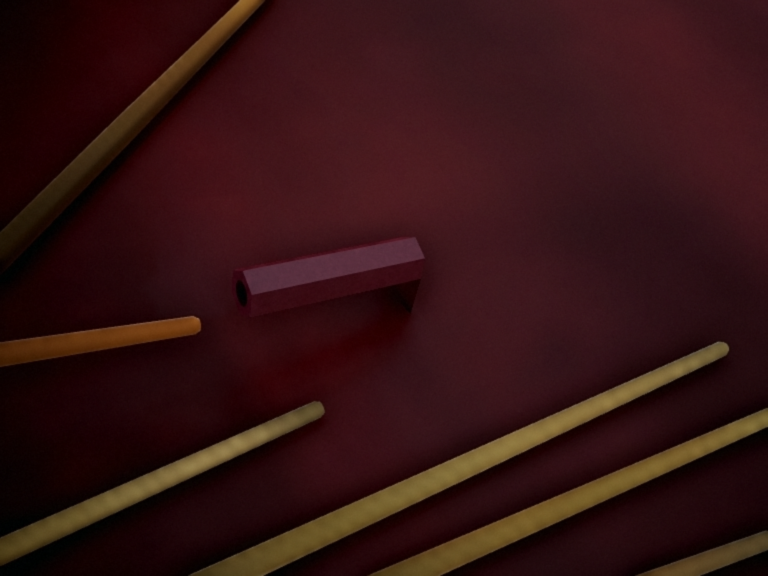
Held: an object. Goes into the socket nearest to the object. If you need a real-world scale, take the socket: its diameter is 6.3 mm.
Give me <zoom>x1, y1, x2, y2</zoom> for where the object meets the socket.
<zoom>30, 210, 250, 430</zoom>
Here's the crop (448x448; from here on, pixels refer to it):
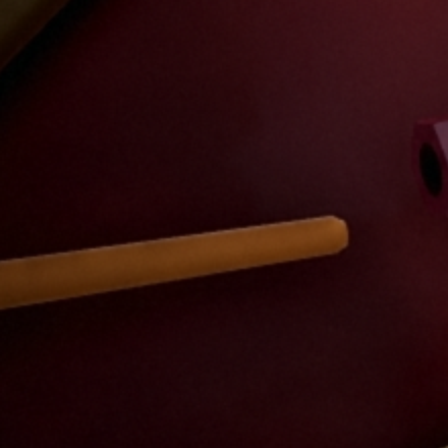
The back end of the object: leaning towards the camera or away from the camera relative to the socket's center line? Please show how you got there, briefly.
If it were straight, the object would be seen about 72° from end-on
It's seen about 69° from end-on
Its back end leans 72 - 69 = 3° towards the camera, so its leading end points away from the camera
So: towards
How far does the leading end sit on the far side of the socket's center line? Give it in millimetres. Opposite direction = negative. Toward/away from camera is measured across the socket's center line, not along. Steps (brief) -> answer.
Leading end at (343, 233), socket at (430, 169)
Gap along the axis ≈ 10.3 mm
Pushed straight in, it lands at (426, 214)
Its miss has a component of 13.5 px away from the camera
Scale that way ≈ 3.1 px/mm
Offset = 13.5 / 3.1 = 4.4 mm
So: +4.4
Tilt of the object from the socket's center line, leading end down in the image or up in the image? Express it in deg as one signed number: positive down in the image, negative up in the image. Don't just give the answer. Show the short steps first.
Leading end at (343, 233)
30 mm back along its center line: (71, 274)
If it were straight, that would be at (71, 293)
The difference has a component of 19.0 px up in the image
At about 9.56 px/mm, that's 19.0 / 9.56 = 2.0 mm
Its back end leans asin(2.0 / 30) = 4° that way, so its leading end points down in the image
So: +4
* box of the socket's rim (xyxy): [419, 142, 442, 197]
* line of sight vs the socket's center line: 69°
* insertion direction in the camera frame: [0.84, -0.19, 0.50]
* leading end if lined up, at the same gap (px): (345, 187)
